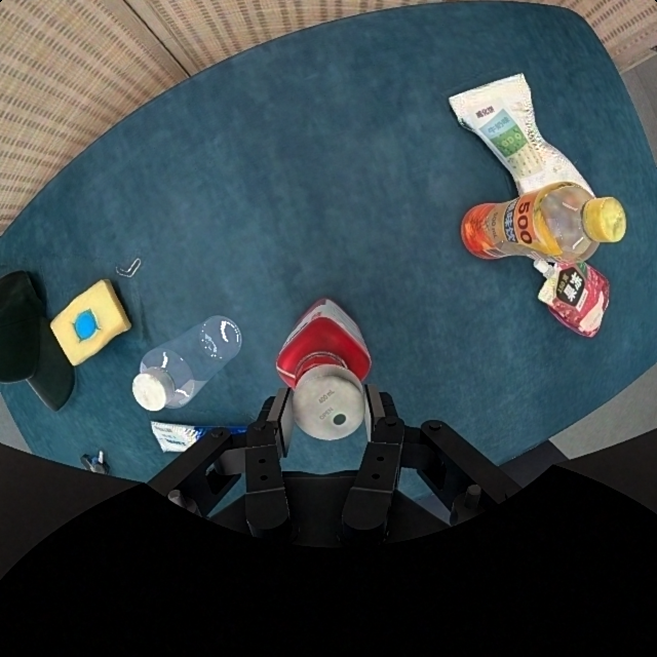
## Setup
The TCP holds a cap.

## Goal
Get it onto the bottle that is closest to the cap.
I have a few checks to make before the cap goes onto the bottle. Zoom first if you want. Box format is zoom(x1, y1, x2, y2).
zoom(250, 310, 380, 440)
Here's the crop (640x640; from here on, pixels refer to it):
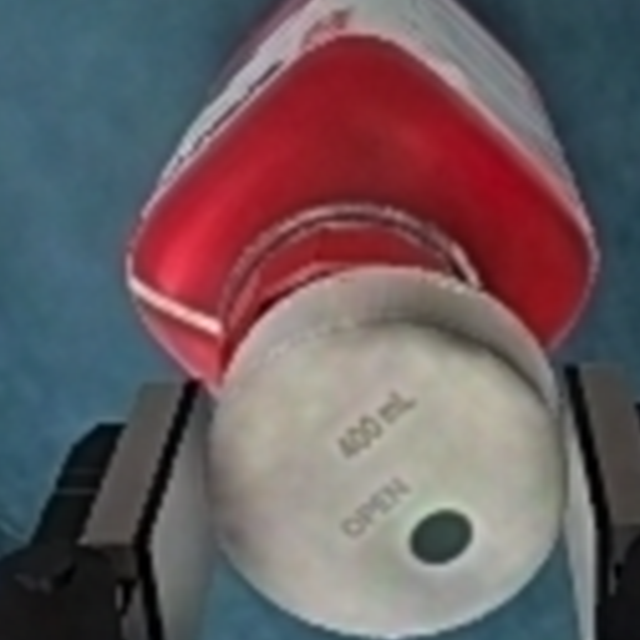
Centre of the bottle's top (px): [350, 384]
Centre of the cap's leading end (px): [390, 423]
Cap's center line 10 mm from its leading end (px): [387, 460]
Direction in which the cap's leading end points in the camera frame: [0.03, -0.23, 0.97]
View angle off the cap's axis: 25 deg
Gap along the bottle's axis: 18 mm
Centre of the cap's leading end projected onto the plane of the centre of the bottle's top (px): [390, 365]
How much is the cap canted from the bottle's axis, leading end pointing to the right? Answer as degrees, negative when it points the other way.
1
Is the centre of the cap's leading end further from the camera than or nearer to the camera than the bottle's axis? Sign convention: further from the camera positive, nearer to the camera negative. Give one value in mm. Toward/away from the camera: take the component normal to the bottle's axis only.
-3
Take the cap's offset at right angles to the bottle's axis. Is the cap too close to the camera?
Yes.
